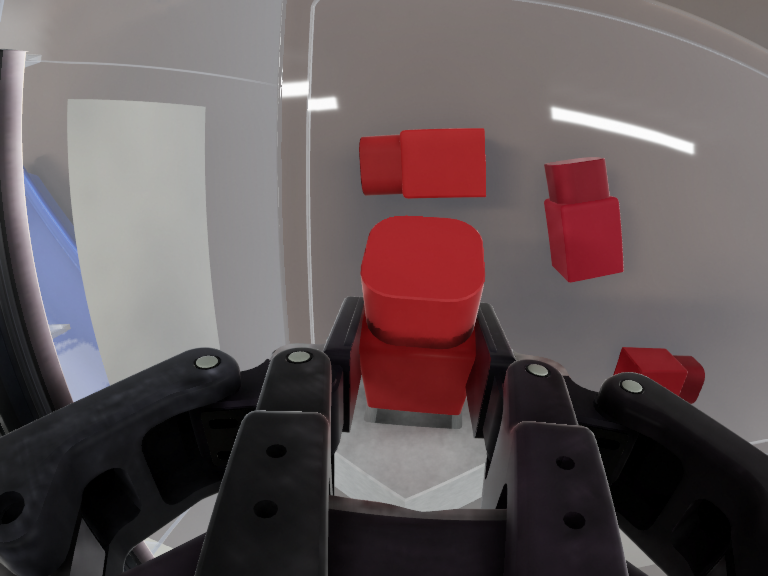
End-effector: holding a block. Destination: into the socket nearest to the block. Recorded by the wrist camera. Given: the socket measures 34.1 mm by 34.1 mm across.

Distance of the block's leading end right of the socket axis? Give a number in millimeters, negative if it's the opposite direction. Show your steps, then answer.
Leading end at (417, 371), socket at (416, 387)
Gap along the axis ≈ 8.5 mm
Pushed straight in, it lands at (416, 386)
Its miss has a component of 0.7 px right
Scale that way ≈ 2.71 px/mm
Offset = 0.7 / 2.71 = 0.3 mm
So: 0.3

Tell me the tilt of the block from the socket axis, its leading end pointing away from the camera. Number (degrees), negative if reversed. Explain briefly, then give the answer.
If it were straight, the block would be seen about 39° from end-on
It's seen about 29° from end-on
Its tail end leans 39 - 29 = 10° closer to the camera, so its leading end points farther from the camera
So: 10

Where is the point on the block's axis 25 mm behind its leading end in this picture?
(420, 330)

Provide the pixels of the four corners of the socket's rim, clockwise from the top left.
(376, 349), (461, 355), (462, 429), (363, 421)

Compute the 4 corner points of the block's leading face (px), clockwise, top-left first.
(379, 331), (463, 338), (460, 415), (366, 407)

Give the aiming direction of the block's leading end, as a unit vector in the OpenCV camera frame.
[0.04, 0.67, 0.75]

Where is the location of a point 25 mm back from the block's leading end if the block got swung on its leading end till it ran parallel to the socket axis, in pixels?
(421, 320)

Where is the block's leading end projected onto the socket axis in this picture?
(417, 372)

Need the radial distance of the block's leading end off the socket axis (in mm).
0.6
